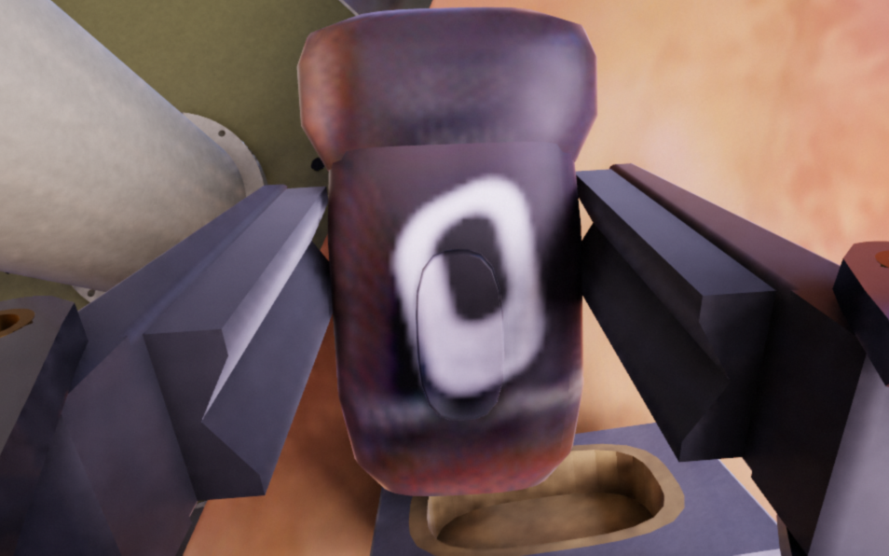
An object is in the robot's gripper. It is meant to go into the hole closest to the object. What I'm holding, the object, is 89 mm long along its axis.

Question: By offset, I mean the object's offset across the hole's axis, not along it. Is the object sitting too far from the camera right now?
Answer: Yes
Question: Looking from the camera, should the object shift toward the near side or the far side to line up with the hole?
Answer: Near side
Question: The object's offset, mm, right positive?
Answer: -14.7 mm
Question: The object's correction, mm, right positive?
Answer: 14.7 mm
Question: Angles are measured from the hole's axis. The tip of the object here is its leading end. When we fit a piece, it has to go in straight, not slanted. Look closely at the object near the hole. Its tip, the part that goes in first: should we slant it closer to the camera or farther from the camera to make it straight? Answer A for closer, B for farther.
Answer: B
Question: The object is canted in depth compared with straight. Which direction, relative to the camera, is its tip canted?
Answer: Toward the camera
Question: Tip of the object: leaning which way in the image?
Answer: Left
